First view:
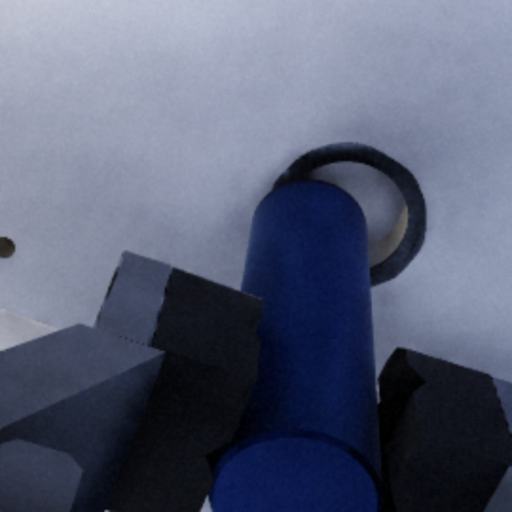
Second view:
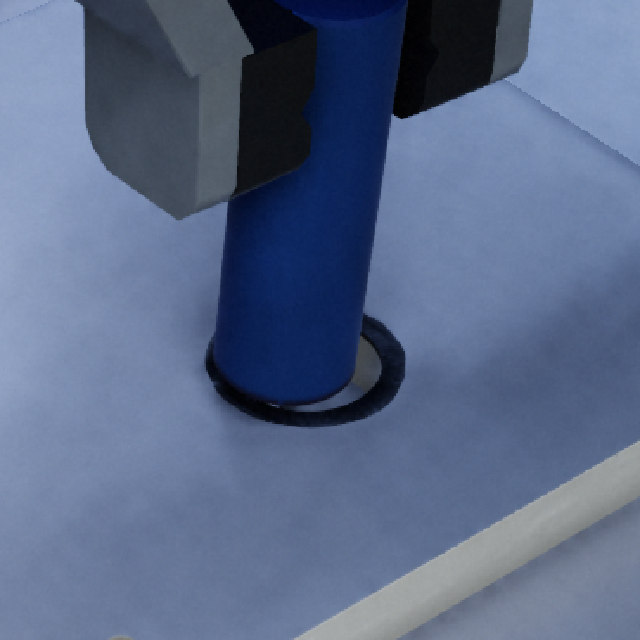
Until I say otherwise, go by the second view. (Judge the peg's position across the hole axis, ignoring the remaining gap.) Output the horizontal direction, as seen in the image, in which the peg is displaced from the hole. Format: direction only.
left
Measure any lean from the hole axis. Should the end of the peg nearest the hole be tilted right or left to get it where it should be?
right
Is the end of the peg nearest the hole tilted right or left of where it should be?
left
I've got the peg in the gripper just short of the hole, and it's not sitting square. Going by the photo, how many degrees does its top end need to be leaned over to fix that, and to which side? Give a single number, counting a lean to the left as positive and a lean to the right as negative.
4°
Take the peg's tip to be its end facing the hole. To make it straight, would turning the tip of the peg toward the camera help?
Yes
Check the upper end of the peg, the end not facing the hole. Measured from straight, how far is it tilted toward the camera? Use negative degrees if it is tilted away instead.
2°
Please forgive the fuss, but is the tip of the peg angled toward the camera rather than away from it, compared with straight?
No
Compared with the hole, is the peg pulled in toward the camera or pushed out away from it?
Pulled in
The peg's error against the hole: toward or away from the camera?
Toward
